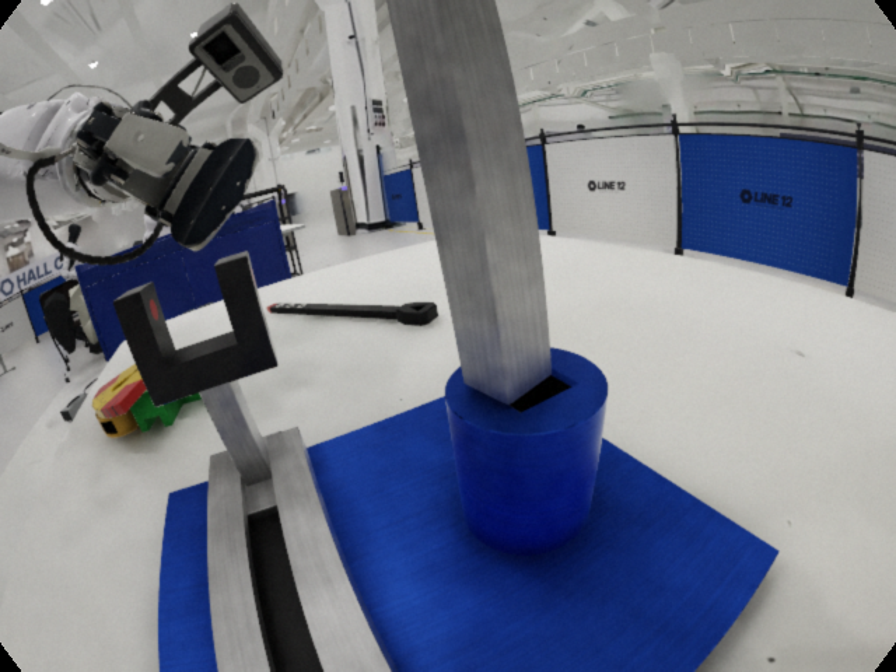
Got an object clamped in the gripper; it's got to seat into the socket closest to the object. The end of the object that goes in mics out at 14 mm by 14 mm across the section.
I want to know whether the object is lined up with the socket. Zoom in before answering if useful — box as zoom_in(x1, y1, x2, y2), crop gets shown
zoom_in(280, 110, 640, 470)
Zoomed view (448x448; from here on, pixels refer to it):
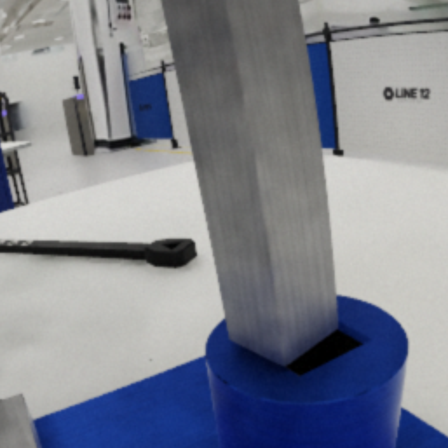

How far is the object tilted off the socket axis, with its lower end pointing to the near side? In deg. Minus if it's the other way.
-1

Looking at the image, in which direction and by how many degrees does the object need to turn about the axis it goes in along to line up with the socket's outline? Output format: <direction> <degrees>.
clockwise 9

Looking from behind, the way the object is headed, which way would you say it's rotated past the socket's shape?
Counterclockwise.

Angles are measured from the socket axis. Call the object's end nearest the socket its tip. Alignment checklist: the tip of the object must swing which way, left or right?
left

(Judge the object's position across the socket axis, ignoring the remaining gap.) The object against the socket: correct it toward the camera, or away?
away

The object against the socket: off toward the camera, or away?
toward the camera
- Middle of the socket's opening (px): (306, 338)
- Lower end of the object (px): (284, 335)
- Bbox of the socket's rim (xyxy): [247, 309, 367, 373]
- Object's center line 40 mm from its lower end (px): (248, 97)
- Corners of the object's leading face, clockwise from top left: (227, 341), (282, 307), (340, 329), (285, 369)
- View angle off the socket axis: 58°
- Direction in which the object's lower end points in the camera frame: [0.19, 0.89, 0.41]
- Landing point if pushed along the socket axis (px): (284, 341)
